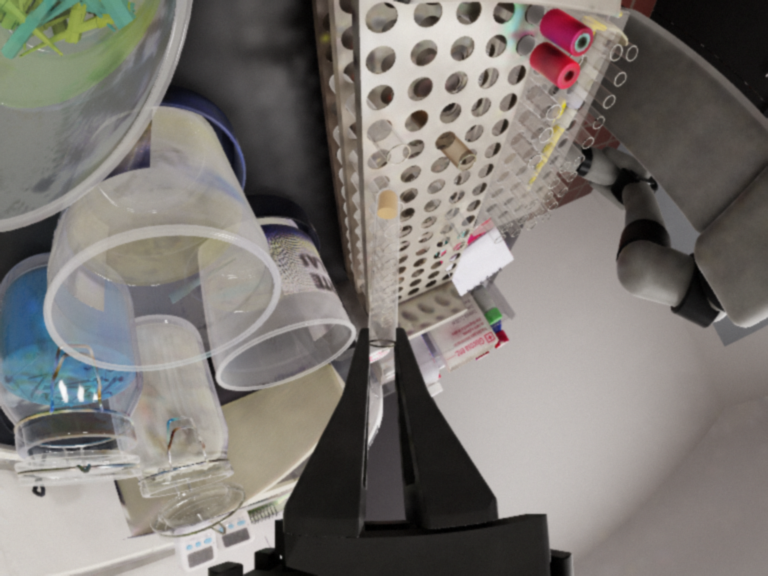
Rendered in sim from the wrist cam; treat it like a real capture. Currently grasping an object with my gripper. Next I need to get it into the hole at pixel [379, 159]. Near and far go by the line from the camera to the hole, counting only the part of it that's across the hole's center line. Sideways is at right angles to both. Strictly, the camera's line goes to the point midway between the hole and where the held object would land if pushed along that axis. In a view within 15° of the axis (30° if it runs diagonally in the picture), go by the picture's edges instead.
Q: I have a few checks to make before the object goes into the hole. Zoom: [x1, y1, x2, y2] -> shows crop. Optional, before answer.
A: [330, 130, 500, 300]
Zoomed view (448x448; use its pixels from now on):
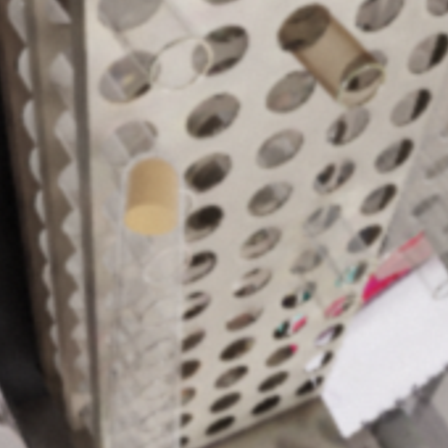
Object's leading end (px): (153, 158)
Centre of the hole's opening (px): (129, 77)
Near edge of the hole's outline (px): (116, 58)
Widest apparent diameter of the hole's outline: 68 px
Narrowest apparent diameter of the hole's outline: 44 px
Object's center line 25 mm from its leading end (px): (148, 273)
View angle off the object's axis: 52°
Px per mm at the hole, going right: 5.3
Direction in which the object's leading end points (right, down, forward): [0.04, -0.92, 0.38]
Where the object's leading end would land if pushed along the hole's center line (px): (118, 105)
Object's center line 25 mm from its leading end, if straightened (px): (218, 257)
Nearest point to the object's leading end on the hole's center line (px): (166, 129)
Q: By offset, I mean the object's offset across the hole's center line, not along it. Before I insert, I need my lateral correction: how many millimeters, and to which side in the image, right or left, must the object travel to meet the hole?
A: 4.8 mm, right
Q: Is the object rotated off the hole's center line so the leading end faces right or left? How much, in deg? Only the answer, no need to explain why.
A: 27° right
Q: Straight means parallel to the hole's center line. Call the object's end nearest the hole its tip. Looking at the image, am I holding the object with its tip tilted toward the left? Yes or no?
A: No
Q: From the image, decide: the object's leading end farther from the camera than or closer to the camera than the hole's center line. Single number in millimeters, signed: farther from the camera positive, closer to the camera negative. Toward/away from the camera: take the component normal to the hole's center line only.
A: +4.9
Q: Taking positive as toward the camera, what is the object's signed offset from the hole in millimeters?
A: -4.9 mm
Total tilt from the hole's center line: 28°
